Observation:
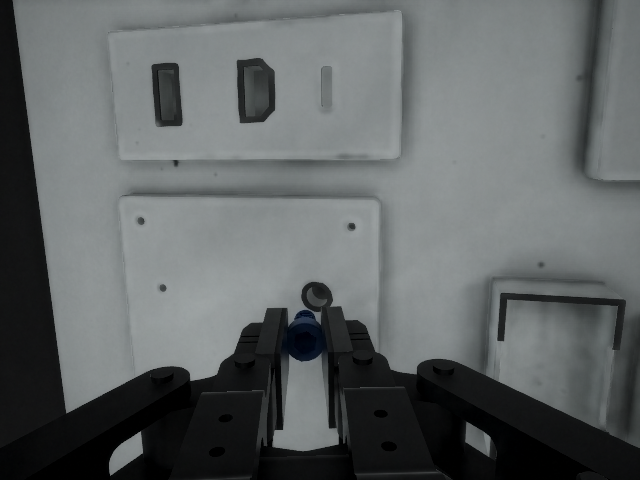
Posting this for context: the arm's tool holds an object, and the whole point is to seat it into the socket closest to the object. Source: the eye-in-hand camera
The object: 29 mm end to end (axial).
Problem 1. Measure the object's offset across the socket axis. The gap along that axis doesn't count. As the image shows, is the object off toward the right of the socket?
No

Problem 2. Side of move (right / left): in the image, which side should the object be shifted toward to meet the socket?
Right

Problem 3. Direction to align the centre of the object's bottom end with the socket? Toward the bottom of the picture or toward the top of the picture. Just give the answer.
Up

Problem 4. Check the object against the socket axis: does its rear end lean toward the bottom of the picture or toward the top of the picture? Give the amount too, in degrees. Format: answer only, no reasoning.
7° up

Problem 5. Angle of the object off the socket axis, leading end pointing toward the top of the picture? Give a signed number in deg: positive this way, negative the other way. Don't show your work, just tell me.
-7

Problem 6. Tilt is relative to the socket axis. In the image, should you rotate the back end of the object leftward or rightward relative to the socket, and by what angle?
Leftward, 14°

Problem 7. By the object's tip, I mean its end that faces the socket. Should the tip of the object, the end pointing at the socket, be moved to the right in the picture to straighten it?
Yes
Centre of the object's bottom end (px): (305, 319)
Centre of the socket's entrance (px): (316, 296)
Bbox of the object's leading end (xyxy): [294, 309, 315, 330]
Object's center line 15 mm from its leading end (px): (304, 330)
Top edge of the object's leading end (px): (305, 309)
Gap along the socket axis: 11.4 mm
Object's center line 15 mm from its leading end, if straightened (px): (294, 335)
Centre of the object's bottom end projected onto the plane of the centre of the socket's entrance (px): (312, 309)
